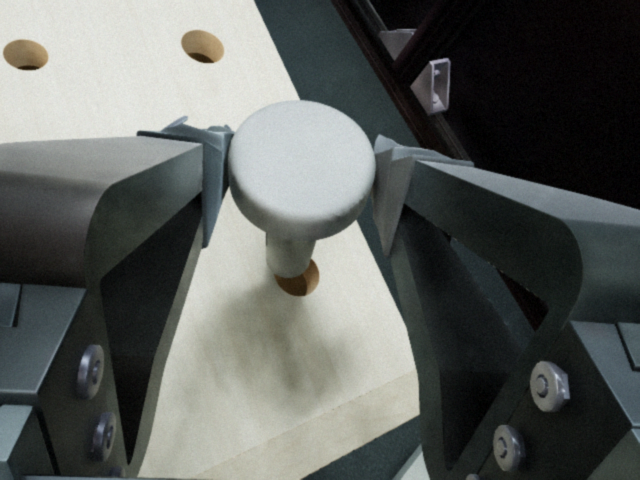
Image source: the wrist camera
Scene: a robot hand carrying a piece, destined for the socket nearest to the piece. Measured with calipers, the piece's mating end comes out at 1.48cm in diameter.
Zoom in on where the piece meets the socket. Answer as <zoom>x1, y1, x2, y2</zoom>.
<zoom>200, 120, 420, 340</zoom>
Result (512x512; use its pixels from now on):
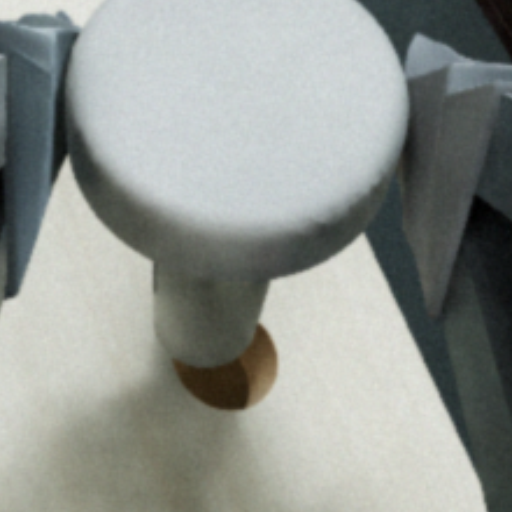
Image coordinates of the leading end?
(204, 320)
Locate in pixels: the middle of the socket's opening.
(226, 356)
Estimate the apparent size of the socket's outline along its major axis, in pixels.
111
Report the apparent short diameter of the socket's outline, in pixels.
98
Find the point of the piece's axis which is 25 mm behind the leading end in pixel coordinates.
(218, 232)
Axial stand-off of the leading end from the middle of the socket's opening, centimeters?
0.22 cm
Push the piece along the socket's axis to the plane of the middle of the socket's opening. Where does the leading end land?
(199, 326)
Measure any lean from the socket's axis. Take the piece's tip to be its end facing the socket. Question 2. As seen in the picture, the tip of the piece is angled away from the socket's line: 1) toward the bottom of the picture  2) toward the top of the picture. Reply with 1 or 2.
1
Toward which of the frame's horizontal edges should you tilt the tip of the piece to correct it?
Toward the top edge
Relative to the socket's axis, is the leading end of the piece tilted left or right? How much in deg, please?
14 degrees right
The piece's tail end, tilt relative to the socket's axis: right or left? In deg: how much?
14 degrees left
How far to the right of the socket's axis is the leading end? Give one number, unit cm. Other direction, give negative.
-0.40
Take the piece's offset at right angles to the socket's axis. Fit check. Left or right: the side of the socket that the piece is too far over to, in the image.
Left
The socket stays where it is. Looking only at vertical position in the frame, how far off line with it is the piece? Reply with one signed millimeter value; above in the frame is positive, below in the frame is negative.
+4.0 mm
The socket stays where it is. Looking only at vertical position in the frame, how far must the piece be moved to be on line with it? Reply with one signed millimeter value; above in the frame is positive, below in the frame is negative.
-4.0 mm
